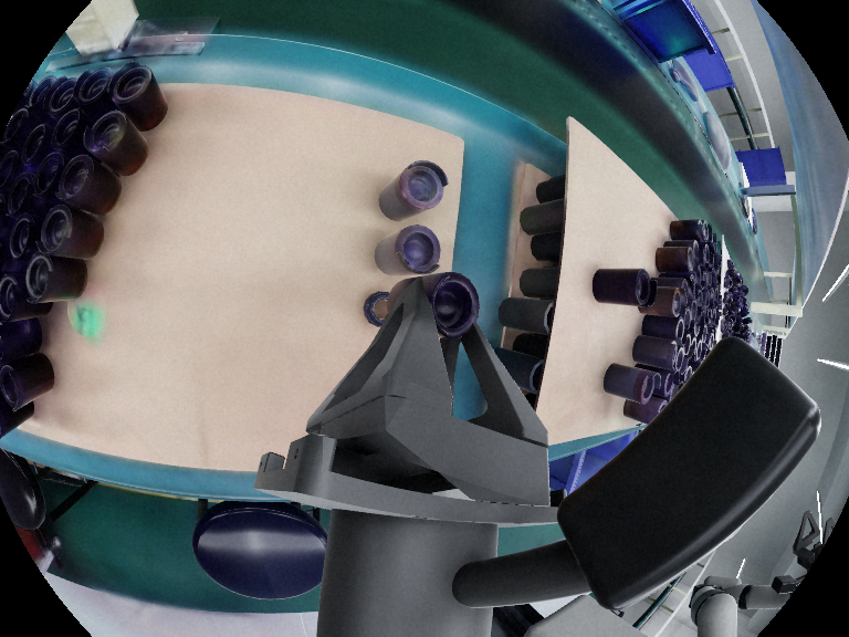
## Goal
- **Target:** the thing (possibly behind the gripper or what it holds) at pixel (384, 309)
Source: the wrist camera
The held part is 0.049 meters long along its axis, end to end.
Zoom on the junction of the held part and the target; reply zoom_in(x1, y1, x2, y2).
zoom_in(350, 230, 510, 390)
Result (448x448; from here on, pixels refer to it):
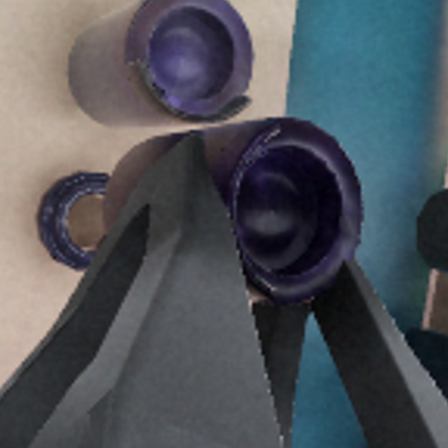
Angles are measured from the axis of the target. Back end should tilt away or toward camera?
toward
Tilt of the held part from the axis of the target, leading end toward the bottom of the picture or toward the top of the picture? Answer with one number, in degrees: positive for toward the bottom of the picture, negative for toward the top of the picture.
+4
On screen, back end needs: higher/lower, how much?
Lower, 4°
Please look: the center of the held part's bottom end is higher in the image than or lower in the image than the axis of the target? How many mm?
6 mm higher
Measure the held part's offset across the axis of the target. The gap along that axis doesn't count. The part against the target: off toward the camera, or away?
away
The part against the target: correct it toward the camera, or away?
toward the camera
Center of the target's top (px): (95, 223)
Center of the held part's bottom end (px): (171, 210)
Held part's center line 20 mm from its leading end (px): (220, 210)
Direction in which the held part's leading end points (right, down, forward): [-0.47, -0.04, 0.88]
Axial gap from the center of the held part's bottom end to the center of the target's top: 41 mm
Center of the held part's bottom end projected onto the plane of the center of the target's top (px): (105, 200)
